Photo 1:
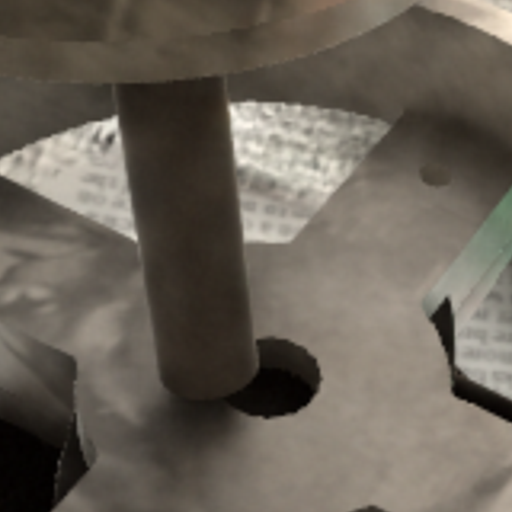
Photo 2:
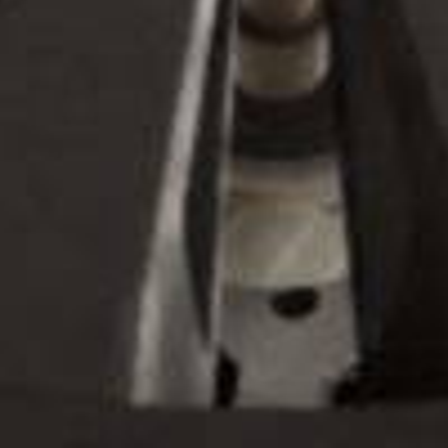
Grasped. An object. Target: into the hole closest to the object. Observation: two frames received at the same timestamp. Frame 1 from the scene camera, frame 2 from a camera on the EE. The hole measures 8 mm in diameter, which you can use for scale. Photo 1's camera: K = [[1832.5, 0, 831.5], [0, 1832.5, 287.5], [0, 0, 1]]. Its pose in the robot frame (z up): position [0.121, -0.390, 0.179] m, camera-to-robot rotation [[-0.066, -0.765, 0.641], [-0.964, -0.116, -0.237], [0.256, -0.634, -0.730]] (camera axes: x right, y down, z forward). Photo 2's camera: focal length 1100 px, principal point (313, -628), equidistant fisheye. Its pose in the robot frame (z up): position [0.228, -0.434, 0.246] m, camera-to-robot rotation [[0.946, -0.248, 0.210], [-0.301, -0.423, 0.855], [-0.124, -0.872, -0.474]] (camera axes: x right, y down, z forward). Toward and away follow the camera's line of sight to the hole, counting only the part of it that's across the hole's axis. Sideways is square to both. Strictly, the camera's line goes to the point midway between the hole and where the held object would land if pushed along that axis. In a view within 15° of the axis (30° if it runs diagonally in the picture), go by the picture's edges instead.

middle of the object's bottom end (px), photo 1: (208, 367)
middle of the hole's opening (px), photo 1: (268, 377)
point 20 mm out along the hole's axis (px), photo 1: (277, 218)
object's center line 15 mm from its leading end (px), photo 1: (188, 219)
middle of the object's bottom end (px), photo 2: (275, 274)
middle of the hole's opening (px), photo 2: (293, 298)
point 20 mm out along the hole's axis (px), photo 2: (275, 270)
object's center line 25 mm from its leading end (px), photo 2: (276, 208)
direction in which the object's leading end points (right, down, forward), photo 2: [-0.03, 0.95, 0.30]
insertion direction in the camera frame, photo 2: [0.12, 0.87, 0.47]
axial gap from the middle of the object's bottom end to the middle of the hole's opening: 2 mm
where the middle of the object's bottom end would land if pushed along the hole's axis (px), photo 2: (277, 277)
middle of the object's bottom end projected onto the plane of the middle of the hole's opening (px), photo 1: (208, 384)

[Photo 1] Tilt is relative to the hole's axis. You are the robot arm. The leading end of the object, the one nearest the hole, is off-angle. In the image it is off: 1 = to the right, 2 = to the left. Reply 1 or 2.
1

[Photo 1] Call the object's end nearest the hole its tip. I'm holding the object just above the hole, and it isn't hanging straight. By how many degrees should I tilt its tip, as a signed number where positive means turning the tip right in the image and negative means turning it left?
-6°

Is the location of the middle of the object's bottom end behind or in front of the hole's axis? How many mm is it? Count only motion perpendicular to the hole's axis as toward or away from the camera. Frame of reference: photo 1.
1 mm in front

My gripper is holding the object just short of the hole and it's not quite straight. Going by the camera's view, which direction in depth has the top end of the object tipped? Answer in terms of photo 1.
Away from the camera
